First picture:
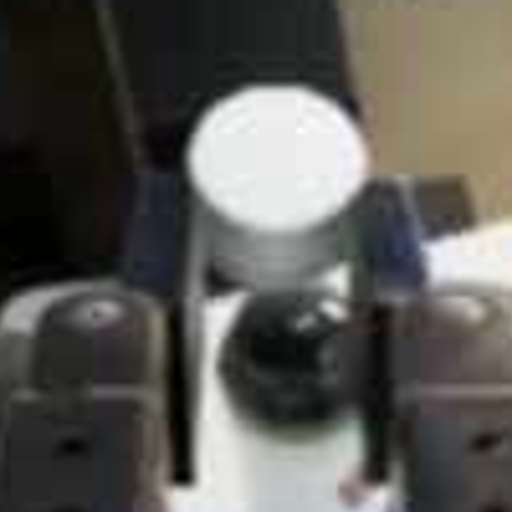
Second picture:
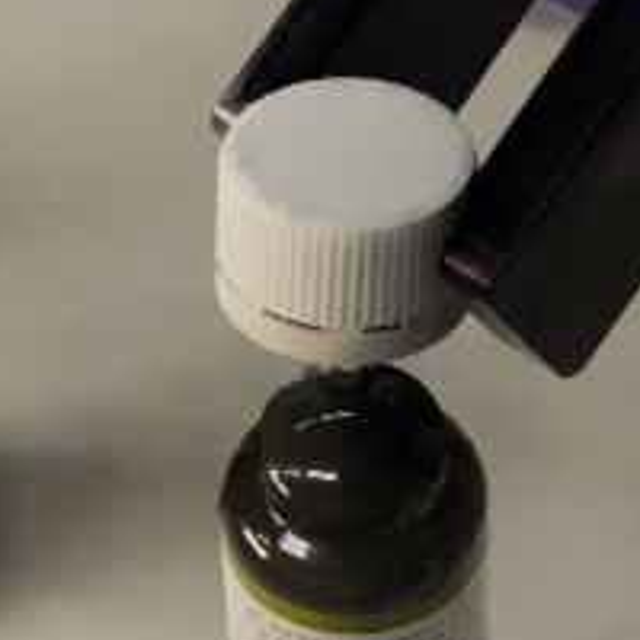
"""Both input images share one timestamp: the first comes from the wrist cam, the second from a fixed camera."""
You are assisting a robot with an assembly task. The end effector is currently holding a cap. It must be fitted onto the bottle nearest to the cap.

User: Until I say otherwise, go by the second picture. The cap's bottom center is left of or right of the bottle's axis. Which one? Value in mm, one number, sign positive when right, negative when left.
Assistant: 0
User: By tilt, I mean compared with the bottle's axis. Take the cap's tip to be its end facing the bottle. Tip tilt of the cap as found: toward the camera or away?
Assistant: As found, the tip is tilted 12° toward the camera.
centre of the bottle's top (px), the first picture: (292,320)
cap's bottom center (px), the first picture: (275,216)
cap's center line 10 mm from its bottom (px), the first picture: (276,172)
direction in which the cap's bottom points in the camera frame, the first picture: [0.00, 0.49, 0.87]
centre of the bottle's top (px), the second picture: (351,432)
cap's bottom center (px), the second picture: (345,284)
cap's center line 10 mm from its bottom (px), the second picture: (348,188)
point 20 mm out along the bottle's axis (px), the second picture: (344,287)
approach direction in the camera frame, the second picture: [0.05, 0.56, 0.82]
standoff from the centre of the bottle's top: 21 mm
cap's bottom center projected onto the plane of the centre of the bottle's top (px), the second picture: (352,436)
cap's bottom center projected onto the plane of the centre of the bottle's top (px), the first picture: (289,318)
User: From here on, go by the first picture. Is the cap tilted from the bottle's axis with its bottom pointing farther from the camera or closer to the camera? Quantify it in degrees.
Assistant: farther, 12°
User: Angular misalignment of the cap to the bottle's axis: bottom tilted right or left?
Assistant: left
